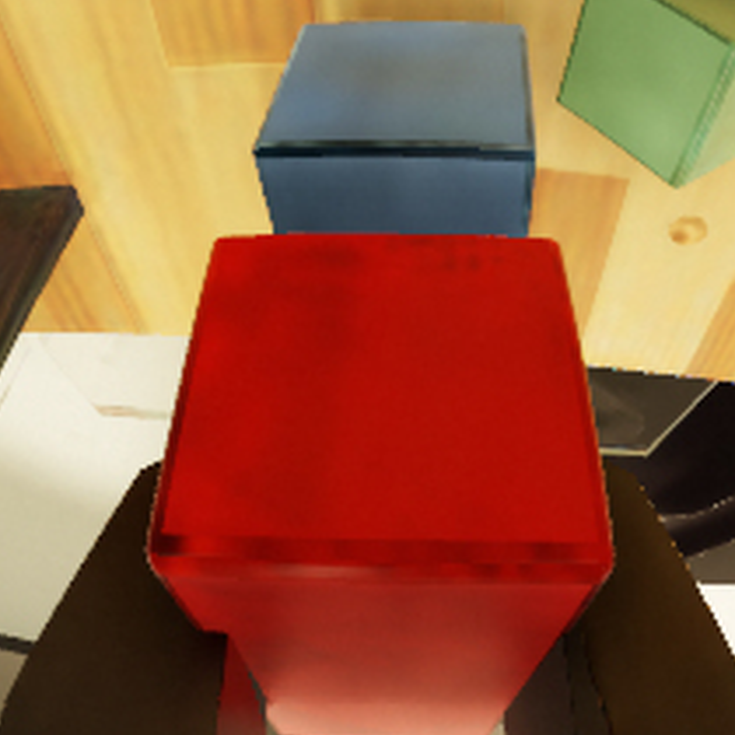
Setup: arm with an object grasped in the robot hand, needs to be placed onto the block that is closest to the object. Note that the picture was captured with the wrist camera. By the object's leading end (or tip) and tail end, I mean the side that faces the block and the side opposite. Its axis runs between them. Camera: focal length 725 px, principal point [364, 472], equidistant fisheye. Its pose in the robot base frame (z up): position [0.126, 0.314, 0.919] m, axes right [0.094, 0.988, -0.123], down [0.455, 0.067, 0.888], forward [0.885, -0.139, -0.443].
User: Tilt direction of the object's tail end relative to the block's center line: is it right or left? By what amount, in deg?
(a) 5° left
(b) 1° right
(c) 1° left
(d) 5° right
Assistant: d

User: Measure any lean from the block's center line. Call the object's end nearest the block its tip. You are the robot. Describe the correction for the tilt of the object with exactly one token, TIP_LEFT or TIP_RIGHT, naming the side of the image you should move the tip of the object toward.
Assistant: TIP_RIGHT

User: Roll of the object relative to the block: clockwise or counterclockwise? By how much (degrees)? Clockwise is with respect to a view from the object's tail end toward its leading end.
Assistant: clockwise, 3°

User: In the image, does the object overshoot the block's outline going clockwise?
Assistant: Yes.

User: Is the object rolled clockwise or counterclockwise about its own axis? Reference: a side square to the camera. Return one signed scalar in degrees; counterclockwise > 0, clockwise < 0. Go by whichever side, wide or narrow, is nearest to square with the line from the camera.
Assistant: +1

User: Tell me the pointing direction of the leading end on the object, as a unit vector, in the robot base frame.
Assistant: [0.06, -0.09, -0.99]

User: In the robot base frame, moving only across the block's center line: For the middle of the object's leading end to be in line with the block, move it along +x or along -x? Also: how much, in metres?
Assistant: +x, 0.0026 m

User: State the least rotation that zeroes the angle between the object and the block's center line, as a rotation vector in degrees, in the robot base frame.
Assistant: [5, 4, 0]

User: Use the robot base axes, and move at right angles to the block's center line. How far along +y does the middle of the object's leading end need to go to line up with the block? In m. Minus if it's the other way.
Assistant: +0.0002

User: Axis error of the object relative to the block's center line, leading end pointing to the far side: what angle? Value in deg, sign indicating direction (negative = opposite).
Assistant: +4

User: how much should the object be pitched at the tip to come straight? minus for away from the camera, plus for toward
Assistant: +4°

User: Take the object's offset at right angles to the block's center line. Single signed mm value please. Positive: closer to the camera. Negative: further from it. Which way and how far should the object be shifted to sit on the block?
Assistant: -2.5

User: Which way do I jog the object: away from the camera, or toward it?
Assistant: away

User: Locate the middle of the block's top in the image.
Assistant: [404, 334]

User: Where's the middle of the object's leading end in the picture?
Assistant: [387, 436]

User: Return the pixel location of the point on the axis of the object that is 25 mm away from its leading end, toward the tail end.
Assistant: [382, 649]

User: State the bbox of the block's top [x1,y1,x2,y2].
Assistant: [243, 147, 540, 454]

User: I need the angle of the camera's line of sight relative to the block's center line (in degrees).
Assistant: 52°

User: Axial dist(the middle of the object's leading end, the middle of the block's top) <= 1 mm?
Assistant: no

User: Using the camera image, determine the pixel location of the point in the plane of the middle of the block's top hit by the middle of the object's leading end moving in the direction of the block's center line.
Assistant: [401, 321]

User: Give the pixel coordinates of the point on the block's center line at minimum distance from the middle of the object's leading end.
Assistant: [391, 447]

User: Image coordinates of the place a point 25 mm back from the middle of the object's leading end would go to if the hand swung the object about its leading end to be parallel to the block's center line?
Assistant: [360, 652]

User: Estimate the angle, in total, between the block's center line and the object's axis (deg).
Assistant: 6°
